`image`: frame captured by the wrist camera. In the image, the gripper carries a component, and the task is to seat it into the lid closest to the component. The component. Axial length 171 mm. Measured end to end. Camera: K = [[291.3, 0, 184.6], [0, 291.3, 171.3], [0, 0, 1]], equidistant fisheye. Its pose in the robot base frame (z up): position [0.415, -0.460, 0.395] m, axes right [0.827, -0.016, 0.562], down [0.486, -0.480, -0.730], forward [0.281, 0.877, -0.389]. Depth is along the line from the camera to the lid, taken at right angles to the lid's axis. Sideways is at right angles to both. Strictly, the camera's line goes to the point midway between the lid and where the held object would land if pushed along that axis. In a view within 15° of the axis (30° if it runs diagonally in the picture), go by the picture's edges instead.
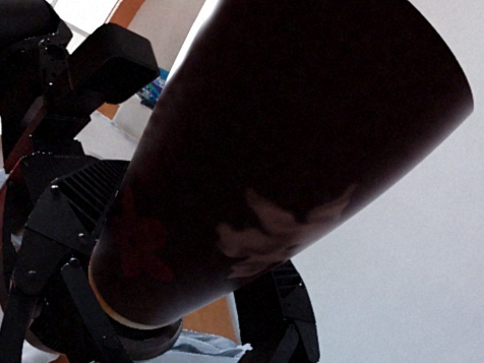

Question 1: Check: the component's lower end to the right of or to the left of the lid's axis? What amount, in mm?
left, 0.4 mm

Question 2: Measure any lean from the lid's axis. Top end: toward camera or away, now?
toward

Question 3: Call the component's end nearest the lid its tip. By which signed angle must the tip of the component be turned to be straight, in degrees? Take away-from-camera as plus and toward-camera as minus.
-13°

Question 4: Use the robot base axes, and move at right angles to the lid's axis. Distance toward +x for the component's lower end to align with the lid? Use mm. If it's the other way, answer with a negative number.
0.4

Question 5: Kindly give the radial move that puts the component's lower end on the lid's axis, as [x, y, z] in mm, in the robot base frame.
[0.4, -0.1, 0.0]

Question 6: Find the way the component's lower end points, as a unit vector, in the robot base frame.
[0.09, 0.21, -0.97]

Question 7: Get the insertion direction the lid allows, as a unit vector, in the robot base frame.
[0.00, 0.00, -1.00]

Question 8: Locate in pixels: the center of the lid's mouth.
(130, 289)

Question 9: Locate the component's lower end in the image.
(139, 279)

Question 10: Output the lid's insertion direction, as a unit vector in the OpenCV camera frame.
[-0.56, 0.73, 0.39]

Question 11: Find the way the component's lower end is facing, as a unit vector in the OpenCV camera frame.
[-0.47, 0.66, 0.59]

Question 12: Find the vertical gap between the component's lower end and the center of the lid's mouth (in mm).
12.7 mm

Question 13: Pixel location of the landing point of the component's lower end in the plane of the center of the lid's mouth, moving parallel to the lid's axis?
(130, 289)
